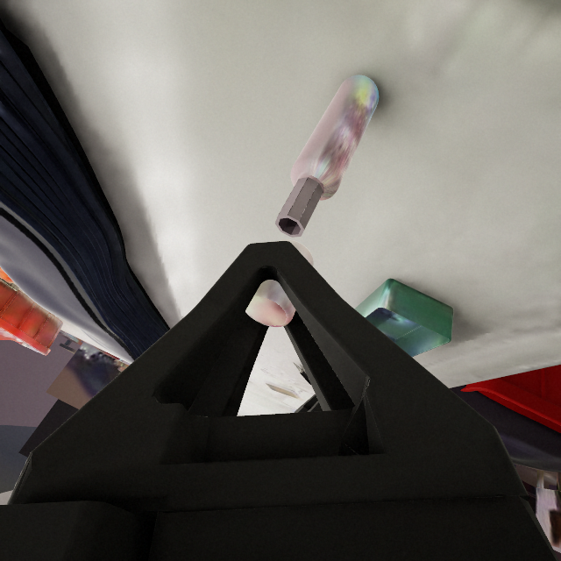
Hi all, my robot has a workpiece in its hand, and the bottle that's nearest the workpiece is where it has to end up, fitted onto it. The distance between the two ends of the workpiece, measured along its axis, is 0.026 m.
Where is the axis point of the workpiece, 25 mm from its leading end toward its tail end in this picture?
(266, 309)
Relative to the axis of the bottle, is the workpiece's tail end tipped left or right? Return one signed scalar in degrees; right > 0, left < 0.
+0.1
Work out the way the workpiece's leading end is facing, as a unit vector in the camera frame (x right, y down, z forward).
[0.33, -0.69, 0.64]
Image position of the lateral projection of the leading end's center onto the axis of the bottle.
(272, 258)
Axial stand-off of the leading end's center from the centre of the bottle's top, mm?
16.6 mm
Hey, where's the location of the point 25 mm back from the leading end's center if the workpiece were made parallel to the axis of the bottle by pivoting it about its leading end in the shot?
(262, 315)
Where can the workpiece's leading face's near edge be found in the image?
(300, 241)
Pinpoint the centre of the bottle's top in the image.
(289, 226)
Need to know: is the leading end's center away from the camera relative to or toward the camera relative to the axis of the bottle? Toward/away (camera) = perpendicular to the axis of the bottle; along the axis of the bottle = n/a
toward
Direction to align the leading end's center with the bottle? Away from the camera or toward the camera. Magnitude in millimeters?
away, 7.0 mm
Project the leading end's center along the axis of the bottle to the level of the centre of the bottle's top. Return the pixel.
(308, 223)
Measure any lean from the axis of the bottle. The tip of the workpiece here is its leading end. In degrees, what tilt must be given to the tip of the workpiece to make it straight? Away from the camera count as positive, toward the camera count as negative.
-11.8°
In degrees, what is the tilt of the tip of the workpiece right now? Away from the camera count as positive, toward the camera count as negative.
+11.8°
